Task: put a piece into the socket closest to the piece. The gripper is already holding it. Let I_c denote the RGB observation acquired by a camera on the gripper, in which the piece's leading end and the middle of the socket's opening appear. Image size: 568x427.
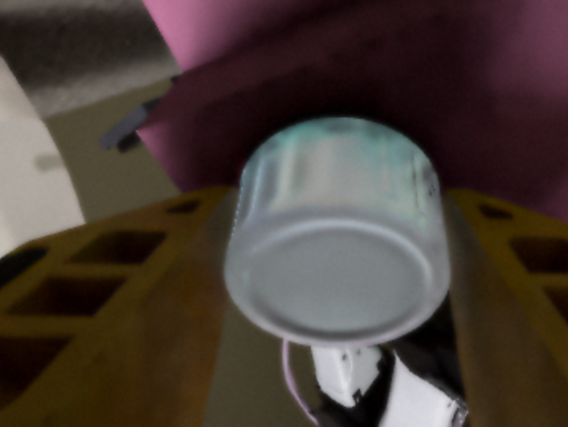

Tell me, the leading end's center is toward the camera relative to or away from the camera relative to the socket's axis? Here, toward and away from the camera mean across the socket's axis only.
Toward

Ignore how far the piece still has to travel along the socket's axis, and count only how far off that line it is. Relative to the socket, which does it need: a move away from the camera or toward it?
away

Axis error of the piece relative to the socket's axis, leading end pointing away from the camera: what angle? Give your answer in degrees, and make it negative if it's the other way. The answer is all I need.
-4.0
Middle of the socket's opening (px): x=336, y=199
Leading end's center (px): x=339, y=197
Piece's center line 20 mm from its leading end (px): x=337, y=273
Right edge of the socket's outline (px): x=439, y=202
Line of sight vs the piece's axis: 45.2°
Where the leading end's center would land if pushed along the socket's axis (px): x=339, y=188
